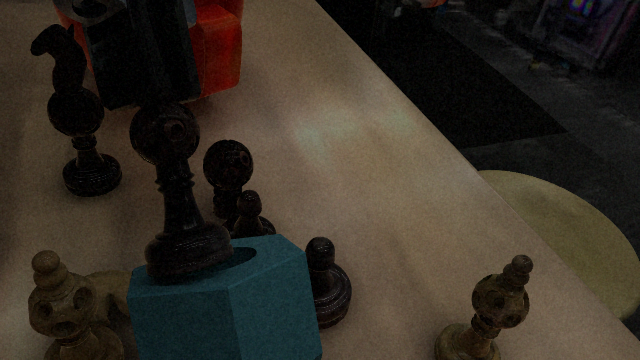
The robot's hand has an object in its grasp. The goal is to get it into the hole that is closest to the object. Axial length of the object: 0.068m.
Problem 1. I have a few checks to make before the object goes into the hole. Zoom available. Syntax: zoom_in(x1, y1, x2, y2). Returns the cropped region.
zoom_in(20, 0, 380, 360)
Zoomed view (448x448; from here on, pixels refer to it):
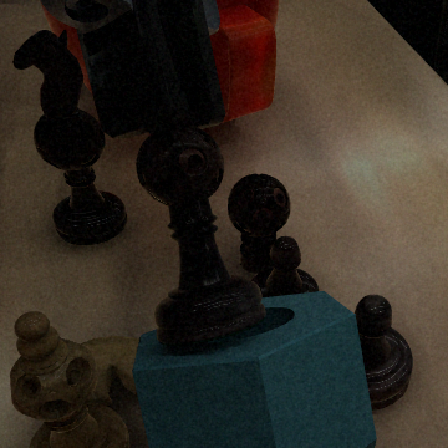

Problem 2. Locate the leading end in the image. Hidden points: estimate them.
(213, 328)

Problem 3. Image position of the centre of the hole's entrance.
(242, 323)

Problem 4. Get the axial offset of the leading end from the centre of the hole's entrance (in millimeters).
2.7

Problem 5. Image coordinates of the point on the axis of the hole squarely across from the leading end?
(240, 314)

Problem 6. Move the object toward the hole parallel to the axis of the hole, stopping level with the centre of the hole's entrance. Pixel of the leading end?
(215, 338)

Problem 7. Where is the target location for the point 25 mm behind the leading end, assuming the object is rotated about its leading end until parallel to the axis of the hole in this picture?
(194, 235)

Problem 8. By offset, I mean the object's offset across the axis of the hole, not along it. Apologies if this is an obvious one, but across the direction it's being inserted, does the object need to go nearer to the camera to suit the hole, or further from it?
further

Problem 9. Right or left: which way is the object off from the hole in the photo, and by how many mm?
Left, 7.7 mm

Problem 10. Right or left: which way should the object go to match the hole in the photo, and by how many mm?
Right, 7.7 mm

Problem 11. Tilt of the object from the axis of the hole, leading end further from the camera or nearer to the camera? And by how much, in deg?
2° nearer

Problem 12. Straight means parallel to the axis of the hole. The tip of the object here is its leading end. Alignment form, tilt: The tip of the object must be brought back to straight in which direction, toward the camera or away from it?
The tip must be brought back 2° away from the camera.

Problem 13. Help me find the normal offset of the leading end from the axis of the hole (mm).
11.1
